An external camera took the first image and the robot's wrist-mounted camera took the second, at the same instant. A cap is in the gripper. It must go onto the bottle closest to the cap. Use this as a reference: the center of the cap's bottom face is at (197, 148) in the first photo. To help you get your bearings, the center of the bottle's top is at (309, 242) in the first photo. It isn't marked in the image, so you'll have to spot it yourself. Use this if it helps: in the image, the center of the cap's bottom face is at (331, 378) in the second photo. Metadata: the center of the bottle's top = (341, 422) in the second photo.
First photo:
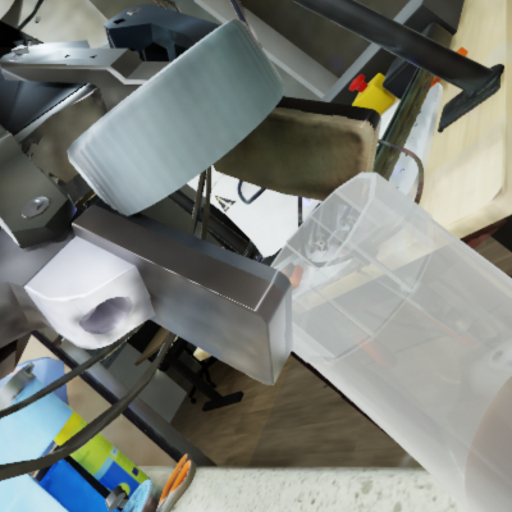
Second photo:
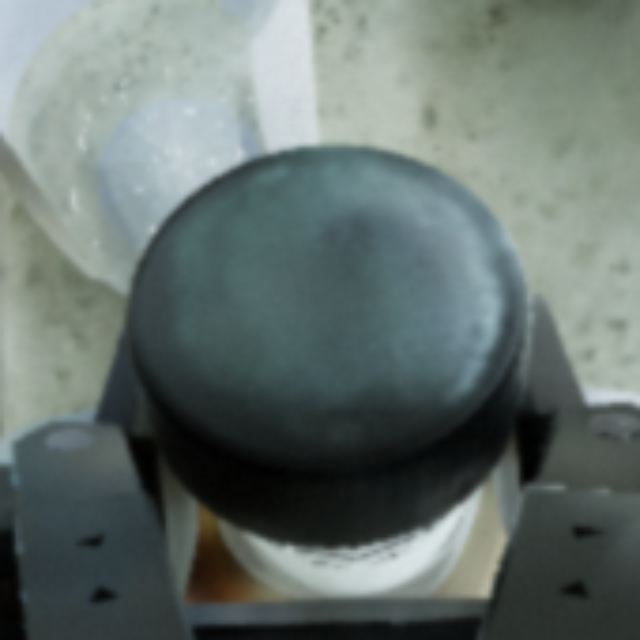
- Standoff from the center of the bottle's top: 28.3 mm
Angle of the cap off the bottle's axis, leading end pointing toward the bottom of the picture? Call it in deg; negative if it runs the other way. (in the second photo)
22
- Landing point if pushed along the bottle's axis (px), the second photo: (335, 420)
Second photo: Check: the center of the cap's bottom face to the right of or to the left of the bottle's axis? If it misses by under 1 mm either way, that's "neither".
neither
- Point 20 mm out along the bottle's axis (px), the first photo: (227, 177)
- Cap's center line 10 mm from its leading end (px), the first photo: (166, 107)
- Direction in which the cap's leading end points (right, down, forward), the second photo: [0.13, 0.52, 0.85]
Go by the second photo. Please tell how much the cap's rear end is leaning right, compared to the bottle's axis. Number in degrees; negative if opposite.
-1
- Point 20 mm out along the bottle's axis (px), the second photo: (339, 394)
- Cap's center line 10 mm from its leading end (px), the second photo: (327, 326)
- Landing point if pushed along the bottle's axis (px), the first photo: (311, 240)
